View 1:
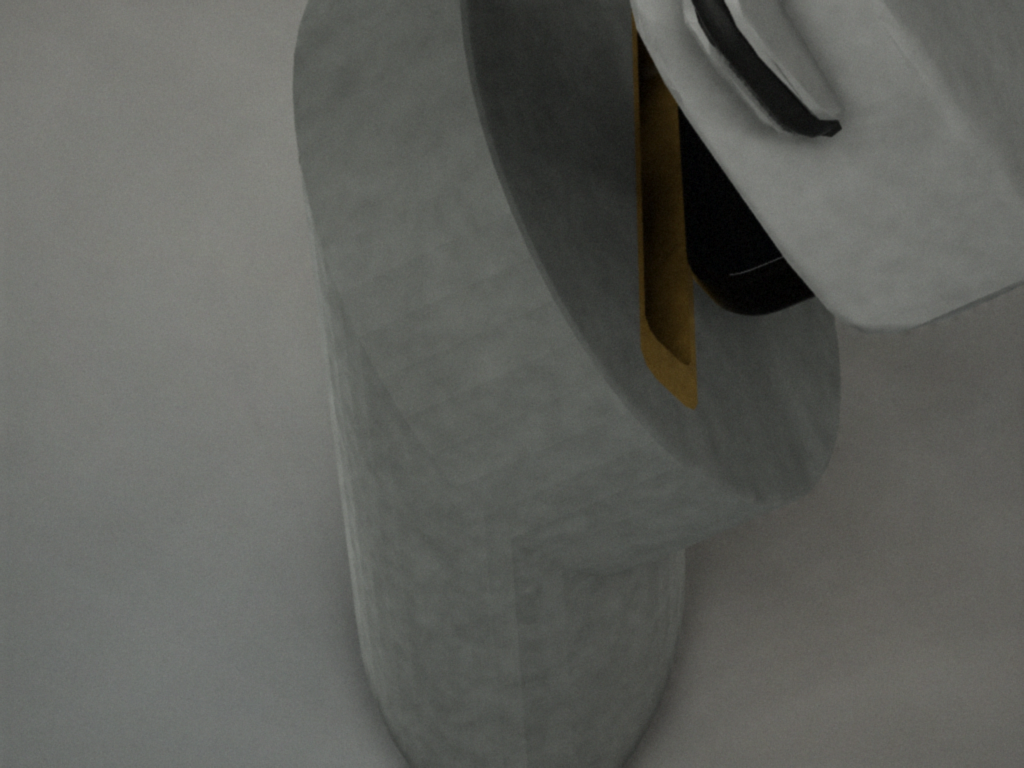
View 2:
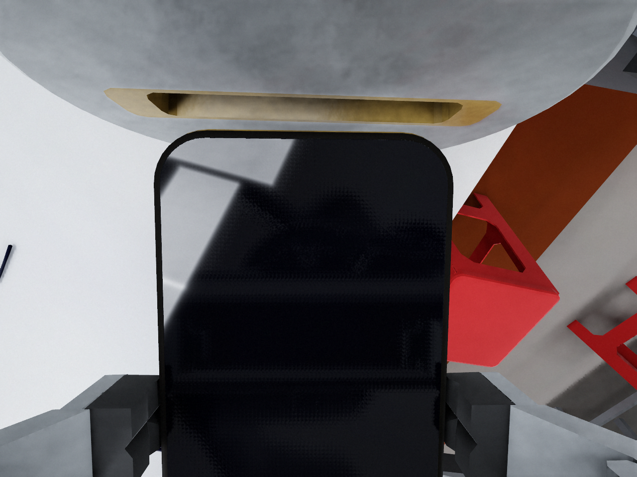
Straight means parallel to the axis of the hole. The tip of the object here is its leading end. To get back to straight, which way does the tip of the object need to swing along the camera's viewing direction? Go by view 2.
Away from the camera

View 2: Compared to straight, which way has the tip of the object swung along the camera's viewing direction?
Toward the camera

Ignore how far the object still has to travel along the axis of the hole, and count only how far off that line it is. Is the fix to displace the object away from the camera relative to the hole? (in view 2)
Yes

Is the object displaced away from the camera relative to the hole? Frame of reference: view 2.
No
